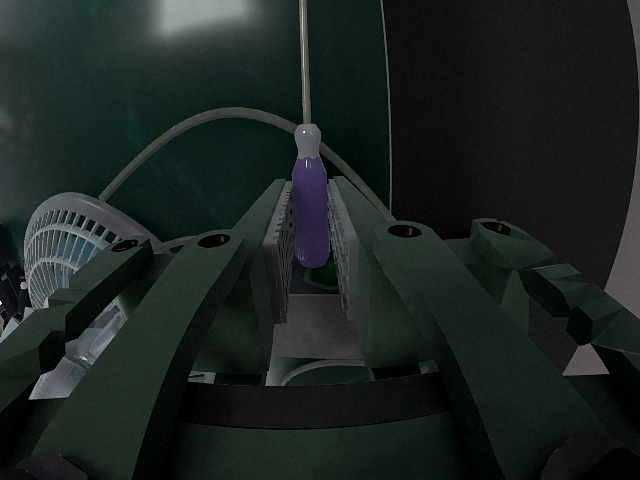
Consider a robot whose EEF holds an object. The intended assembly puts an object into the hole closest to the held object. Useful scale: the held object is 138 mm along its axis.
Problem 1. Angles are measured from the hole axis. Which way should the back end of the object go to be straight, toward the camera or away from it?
Toward the camera, by 6°.
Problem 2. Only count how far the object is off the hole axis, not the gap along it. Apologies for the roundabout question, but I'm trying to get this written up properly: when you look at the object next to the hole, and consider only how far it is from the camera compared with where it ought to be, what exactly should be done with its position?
Move it closer to the camera
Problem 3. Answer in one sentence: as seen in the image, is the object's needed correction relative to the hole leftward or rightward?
Its needed correction is rightward.
